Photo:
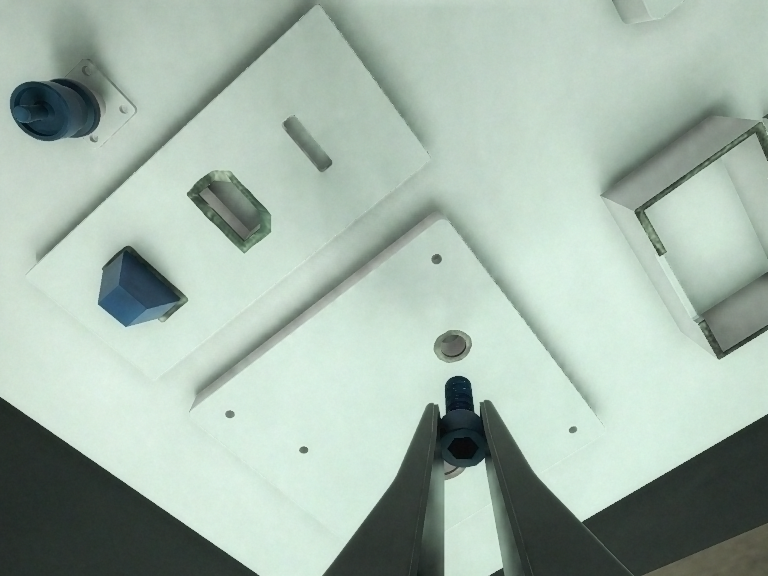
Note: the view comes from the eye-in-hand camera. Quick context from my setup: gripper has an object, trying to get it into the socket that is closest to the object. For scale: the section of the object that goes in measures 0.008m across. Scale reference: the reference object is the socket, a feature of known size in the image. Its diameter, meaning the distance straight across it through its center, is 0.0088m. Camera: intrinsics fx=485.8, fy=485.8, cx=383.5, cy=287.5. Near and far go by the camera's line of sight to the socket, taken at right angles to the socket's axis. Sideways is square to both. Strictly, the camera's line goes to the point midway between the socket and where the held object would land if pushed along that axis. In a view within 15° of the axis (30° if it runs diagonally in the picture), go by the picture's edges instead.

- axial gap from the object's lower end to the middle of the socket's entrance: 0.020 m
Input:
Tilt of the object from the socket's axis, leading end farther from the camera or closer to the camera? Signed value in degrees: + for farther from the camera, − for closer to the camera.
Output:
6
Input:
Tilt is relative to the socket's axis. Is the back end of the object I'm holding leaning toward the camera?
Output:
Yes.
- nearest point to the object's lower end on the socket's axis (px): (467, 379)
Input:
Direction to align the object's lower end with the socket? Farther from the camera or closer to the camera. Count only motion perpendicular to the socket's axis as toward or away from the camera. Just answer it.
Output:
closer
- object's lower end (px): (458, 386)
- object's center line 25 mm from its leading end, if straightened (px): (479, 442)
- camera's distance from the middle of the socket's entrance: 16.9 cm
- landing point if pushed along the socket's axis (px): (445, 352)
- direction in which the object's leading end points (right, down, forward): [0.10, -0.37, 0.93]
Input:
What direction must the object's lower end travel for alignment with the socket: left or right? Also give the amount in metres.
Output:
right, 0.003 m
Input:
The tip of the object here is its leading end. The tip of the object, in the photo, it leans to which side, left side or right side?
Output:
right
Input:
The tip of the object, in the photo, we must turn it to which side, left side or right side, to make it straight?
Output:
left
